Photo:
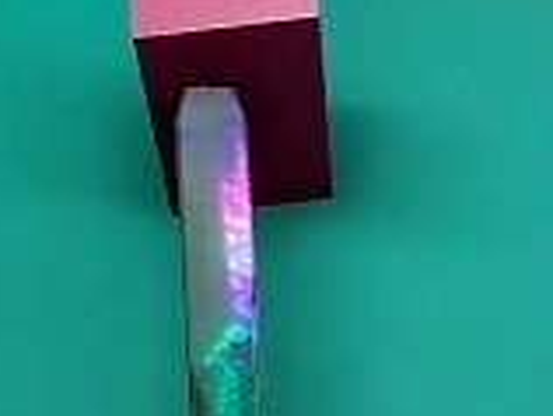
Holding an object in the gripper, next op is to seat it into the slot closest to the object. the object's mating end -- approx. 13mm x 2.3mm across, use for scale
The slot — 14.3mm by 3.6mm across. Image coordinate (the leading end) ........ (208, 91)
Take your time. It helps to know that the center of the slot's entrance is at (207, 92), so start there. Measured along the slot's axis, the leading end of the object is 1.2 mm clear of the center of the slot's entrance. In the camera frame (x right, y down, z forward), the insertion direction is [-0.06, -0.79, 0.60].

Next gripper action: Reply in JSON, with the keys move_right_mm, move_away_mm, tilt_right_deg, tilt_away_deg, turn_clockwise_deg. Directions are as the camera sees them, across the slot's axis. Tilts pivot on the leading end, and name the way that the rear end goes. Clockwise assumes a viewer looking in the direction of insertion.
{"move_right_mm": -0.1, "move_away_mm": 1.5, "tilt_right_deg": 0, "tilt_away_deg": -2, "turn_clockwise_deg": -6}
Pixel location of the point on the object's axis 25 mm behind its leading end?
(214, 194)
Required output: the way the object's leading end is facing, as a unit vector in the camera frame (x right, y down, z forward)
[-0.06, -0.82, 0.57]
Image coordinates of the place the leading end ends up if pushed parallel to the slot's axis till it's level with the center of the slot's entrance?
(208, 86)
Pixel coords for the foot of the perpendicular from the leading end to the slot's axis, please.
(208, 97)
